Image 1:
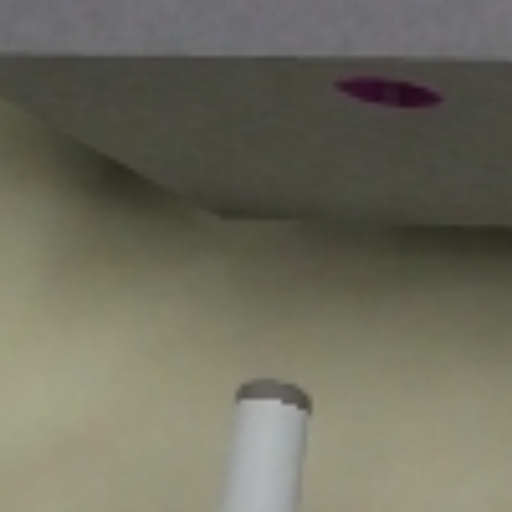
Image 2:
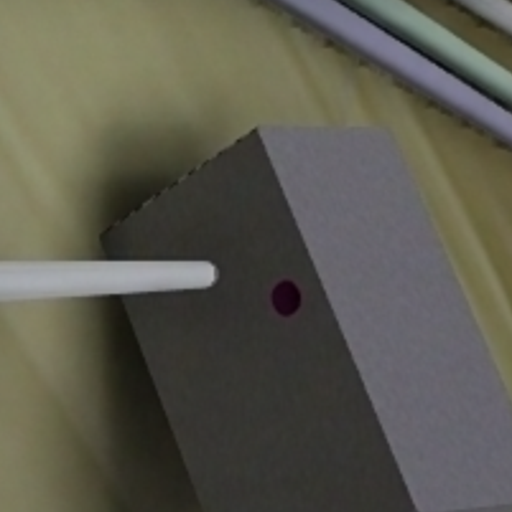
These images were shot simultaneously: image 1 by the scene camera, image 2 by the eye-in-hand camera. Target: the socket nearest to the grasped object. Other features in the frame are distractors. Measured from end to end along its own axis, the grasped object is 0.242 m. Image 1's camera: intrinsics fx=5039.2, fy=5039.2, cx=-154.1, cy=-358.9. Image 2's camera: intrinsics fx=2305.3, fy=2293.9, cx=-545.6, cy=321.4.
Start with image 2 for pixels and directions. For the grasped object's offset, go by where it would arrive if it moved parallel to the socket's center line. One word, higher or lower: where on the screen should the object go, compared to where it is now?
lower
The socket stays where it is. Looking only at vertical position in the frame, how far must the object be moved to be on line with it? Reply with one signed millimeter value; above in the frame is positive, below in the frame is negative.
-4.0 mm
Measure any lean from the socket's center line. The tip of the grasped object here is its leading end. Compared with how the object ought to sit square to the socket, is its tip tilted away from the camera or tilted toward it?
Away from the camera
